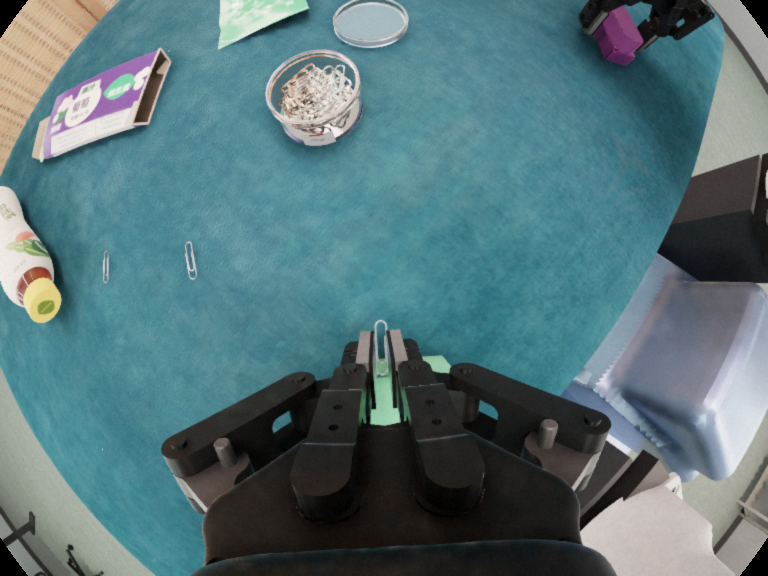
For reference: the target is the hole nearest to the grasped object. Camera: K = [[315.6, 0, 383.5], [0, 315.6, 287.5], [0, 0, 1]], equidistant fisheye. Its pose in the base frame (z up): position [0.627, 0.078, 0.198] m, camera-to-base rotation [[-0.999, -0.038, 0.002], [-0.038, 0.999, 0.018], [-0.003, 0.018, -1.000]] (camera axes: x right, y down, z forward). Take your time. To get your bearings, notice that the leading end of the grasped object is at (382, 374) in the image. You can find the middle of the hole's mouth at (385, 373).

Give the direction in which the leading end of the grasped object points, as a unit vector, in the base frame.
[-0.09, 0.99, 0.07]
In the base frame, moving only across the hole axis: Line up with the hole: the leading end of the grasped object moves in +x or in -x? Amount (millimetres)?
-x, 2 mm
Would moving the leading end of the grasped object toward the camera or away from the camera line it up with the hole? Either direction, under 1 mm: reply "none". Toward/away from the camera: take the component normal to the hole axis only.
Away
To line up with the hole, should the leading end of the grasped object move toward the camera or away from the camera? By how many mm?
Away, 8 mm
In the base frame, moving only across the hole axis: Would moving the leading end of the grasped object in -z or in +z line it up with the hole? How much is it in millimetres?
-z, 8 mm
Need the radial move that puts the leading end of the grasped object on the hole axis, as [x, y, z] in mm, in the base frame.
[-1.5, -0.1, -8.5]
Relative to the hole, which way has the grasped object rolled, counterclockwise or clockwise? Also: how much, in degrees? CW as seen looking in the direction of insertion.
Can't tell exactly from this view: probably between 14 deg clockwise and 18 deg counterclockwise. I'd look again from closer, or from another side.
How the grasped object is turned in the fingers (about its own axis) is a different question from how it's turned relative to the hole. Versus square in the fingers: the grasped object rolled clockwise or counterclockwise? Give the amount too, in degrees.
Can't tell exactly from this view: somewhere between 13 deg clockwise and 19 deg counterclockwise. I'd look again from closer, or from another side.
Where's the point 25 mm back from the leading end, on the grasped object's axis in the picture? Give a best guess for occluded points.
(379, 326)
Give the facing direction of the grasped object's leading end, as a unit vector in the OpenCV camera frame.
[0.06, 1.00, -0.05]
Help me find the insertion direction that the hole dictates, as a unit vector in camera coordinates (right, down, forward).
[0.04, 1.00, 0.02]
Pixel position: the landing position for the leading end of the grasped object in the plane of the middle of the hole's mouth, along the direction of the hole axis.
(382, 378)
